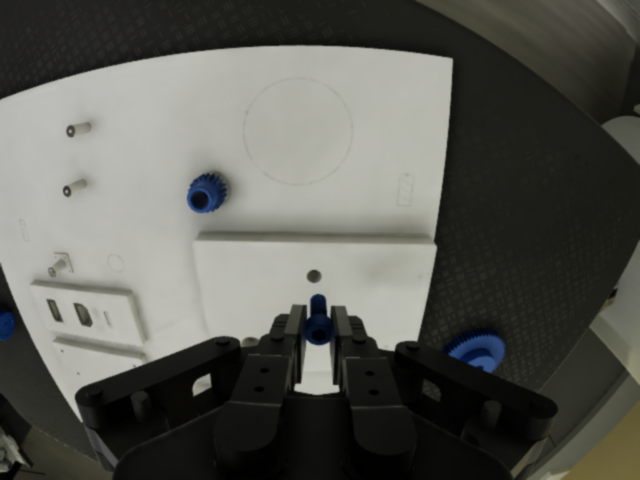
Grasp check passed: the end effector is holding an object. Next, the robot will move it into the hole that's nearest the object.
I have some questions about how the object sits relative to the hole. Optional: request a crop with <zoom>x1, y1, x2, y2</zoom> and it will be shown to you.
<zoom>260, 240, 360, 340</zoom>
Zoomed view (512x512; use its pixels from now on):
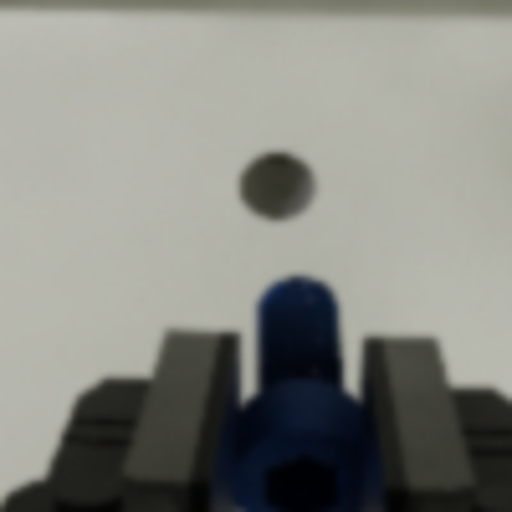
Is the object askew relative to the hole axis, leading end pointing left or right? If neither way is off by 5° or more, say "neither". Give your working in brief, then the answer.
Leading end at (297, 307)
20 mm back along its center line: (300, 428)
If it were straight, that would be at (298, 428)
The difference has a component of 2.7 px right
At about 10.89 px/mm, that's 2.7 / 10.89 = 0.2 mm
Its back end leans asin(0.2 / 20) = 1° that way, so its leading end points left
Final answer: neither
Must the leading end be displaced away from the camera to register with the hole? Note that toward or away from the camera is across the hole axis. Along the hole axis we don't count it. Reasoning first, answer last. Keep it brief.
Leading end at (297, 307), hole at (277, 187)
Gap along the axis ≈ 32.0 mm
Pushed straight in, it lands at (297, 155)
Its miss has a component of 32.1 px toward the camera
Scale that way ≈ 7.31 px/mm
Offset = 32.1 / 7.31 = 4.4 mm
Final answer: yes
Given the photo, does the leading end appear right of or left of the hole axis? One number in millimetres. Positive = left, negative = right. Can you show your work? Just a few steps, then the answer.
Leading end at (297, 307), hole at (277, 187)
Gap along the axis ≈ 32.0 mm
Pushed straight in, it lands at (297, 155)
Its miss has a component of 19.4 px right
Scale that way ≈ 8.41 px/mm
Offset = 19.4 / 8.41 = 2.3 mm
Final answer: -2.3
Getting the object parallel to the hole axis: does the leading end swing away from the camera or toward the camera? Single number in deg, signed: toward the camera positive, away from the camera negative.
0
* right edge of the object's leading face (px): (338, 307)
